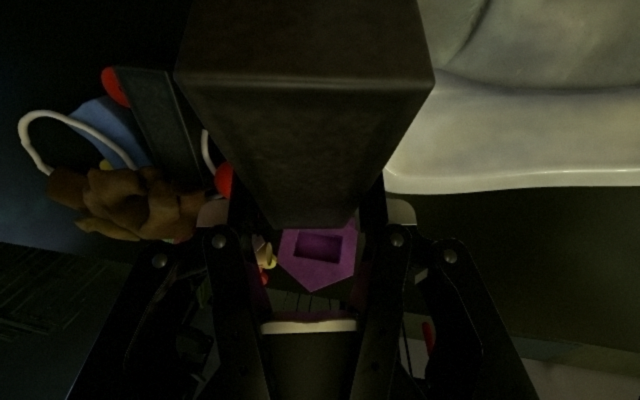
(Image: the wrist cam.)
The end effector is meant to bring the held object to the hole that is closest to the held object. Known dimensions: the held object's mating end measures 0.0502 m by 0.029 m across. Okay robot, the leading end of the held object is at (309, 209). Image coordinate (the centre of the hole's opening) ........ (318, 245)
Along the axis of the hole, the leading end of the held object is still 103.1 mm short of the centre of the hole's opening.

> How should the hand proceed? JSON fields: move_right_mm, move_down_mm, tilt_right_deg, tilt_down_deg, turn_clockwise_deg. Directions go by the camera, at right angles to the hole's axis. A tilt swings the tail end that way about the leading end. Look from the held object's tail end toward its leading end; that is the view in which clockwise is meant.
{"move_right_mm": 10.7, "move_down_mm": 8.1, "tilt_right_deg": 0, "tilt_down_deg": -1, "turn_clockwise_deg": 10}
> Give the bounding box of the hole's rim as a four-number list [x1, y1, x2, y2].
[292, 228, 343, 264]
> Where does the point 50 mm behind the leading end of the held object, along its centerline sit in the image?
(309, 180)
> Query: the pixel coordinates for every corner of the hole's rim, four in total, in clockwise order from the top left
(298, 228), (343, 236), (339, 264), (292, 255)
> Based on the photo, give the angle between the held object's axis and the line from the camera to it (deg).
18 deg
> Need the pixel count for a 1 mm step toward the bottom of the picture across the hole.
0.9
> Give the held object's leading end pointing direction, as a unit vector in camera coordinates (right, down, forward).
[-0.04, 0.34, 0.94]
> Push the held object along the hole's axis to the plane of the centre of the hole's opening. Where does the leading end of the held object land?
(308, 238)
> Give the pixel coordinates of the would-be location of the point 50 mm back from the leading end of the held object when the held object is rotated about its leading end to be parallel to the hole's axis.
(309, 179)
